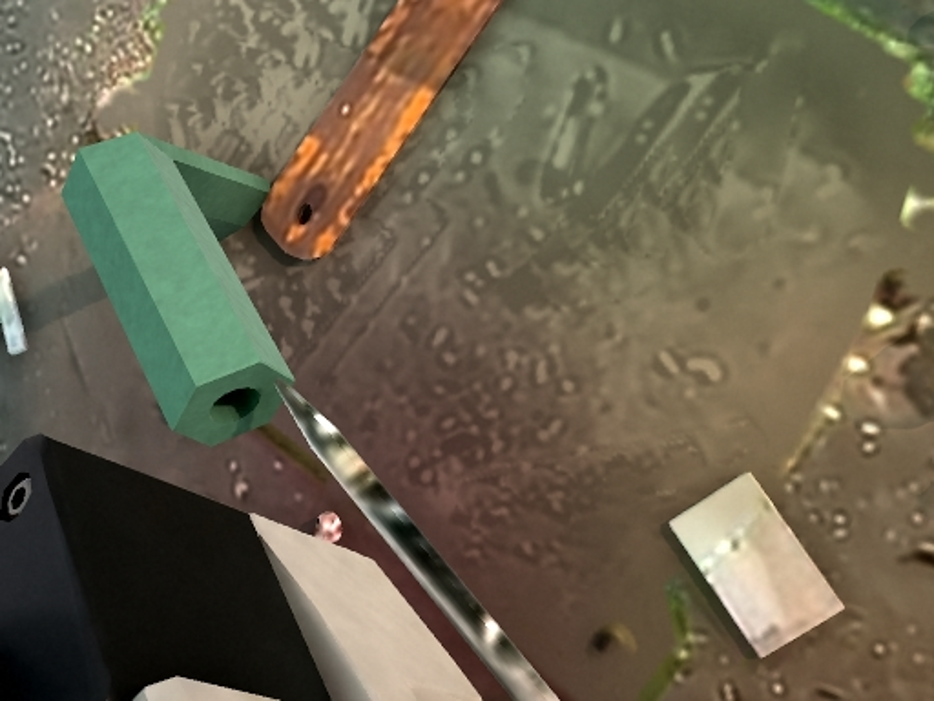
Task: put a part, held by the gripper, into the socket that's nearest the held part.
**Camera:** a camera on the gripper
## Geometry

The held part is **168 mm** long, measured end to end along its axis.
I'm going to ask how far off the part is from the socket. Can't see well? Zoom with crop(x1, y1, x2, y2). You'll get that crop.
crop(170, 250, 400, 480)
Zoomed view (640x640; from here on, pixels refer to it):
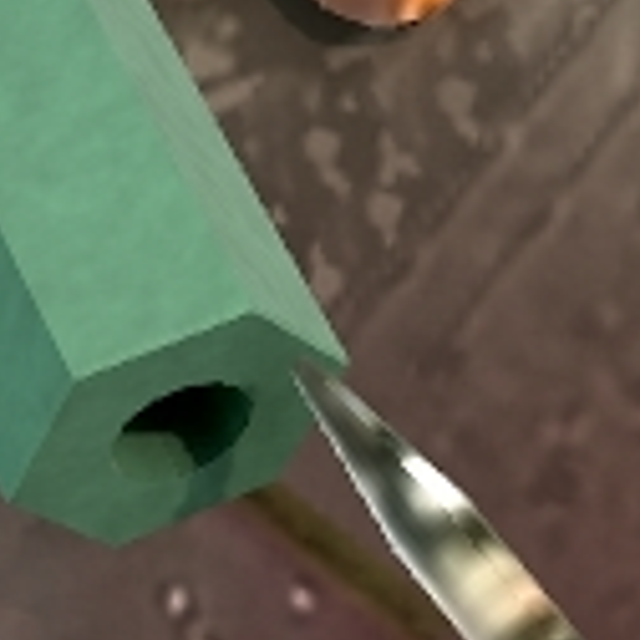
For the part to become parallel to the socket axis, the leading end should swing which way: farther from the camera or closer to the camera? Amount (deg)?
farther, 5°
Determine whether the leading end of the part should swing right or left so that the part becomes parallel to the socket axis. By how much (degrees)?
right, 9°
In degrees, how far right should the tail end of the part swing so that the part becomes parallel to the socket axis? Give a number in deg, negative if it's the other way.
-9
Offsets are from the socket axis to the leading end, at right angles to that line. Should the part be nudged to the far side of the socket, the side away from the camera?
Yes
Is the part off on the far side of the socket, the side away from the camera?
No
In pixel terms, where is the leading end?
(300, 363)
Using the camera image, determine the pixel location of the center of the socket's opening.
(181, 432)
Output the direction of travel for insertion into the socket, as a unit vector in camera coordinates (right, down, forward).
[-0.49, -0.73, 0.48]
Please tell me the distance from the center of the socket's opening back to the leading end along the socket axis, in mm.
2.8 mm
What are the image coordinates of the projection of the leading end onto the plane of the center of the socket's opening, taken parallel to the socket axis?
(282, 330)
